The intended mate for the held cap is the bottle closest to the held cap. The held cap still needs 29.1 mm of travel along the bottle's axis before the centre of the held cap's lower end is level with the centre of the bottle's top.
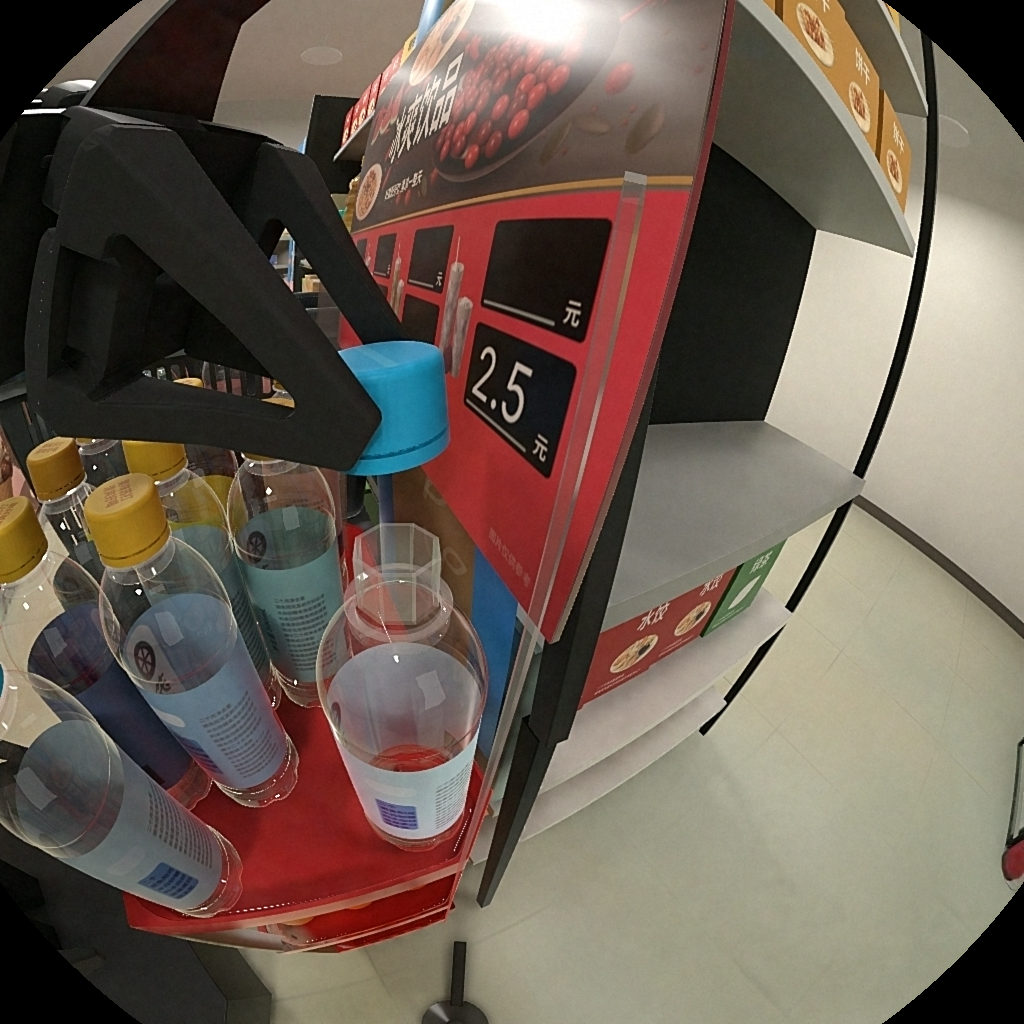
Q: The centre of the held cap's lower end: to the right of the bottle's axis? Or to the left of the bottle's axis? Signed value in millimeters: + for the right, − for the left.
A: -2.7

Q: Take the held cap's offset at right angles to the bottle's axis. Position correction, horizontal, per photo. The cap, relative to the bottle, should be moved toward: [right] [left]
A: Right

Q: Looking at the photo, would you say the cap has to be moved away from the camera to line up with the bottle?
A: No

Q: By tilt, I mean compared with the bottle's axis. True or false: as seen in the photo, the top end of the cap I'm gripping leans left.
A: True

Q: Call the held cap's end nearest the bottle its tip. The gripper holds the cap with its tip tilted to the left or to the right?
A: The tip is tilted to the right.

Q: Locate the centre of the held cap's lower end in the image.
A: [385, 442]

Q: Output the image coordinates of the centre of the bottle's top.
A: [396, 548]

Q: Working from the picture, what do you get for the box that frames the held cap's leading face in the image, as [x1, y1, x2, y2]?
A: [322, 417, 450, 475]

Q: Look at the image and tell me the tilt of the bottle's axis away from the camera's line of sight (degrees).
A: 52.1°

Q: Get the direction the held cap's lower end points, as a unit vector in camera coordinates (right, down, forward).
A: [0.00, 0.82, 0.57]

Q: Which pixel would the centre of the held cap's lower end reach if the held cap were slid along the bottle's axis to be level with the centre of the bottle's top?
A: [386, 545]

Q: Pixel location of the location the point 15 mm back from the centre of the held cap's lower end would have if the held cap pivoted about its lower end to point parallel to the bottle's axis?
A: [387, 379]
